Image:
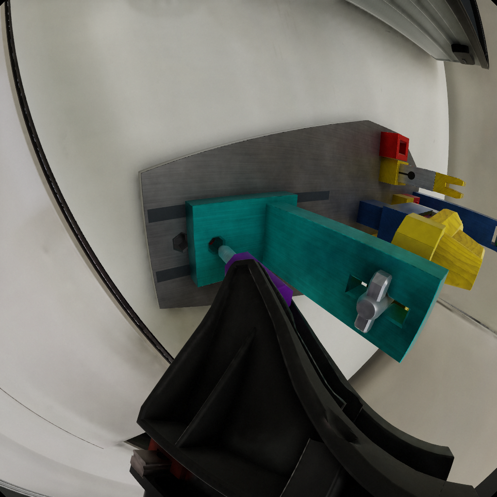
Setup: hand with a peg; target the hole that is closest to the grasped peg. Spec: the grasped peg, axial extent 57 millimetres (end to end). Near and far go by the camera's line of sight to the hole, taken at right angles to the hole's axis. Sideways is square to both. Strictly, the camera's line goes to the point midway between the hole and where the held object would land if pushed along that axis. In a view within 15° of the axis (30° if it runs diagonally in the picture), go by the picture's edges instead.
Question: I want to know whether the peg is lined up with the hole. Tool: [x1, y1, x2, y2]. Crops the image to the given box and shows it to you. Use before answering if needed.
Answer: [170, 200, 270, 300]
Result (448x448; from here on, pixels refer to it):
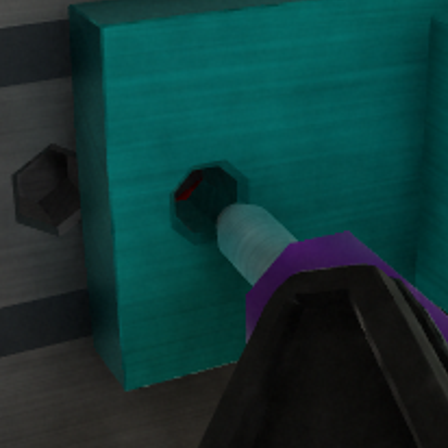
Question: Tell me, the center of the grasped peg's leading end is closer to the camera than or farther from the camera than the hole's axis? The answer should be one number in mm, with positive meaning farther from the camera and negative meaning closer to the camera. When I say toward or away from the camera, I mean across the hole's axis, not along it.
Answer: 3.3
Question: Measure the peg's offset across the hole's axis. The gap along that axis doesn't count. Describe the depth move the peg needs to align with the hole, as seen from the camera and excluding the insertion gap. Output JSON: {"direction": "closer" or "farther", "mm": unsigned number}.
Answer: {"direction": "closer", "mm": 3.3}
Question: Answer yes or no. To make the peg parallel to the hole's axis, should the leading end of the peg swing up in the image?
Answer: no
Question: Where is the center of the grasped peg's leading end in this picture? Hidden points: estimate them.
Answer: [233, 220]
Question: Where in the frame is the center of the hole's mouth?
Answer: [210, 202]
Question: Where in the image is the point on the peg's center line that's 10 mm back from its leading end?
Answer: [265, 253]
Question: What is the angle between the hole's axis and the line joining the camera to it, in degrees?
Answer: 33.0
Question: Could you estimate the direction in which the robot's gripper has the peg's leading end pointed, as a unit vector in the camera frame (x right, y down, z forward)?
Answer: [-0.49, -0.41, 0.77]
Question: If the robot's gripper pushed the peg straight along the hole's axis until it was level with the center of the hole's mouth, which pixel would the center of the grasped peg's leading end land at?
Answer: [226, 214]
